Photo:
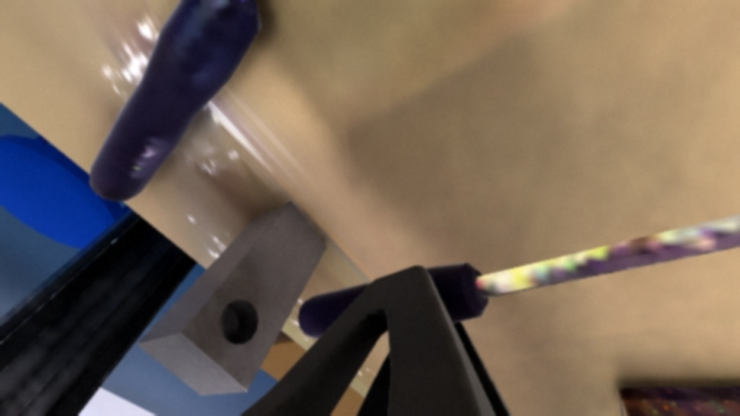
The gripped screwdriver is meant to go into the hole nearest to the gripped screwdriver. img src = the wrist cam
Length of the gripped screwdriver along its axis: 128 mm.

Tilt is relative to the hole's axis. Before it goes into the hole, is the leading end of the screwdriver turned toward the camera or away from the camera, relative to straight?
away
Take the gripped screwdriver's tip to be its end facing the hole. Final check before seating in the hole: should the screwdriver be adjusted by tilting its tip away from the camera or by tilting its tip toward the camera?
It should be adjusted by tilting its tip 5° toward the camera.
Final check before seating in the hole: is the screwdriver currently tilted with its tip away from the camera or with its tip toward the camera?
It is tilted with its tip 5° away from the camera.
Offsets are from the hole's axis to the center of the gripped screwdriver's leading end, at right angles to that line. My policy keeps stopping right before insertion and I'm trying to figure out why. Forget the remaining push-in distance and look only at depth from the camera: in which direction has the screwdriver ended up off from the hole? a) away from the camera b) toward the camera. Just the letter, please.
a
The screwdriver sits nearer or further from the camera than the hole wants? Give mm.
Further, 3 mm.
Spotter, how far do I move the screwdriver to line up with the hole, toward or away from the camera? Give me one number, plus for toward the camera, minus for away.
+3 mm
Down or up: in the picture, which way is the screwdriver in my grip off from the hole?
down
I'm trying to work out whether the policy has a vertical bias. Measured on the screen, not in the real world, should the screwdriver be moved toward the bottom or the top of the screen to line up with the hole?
Top
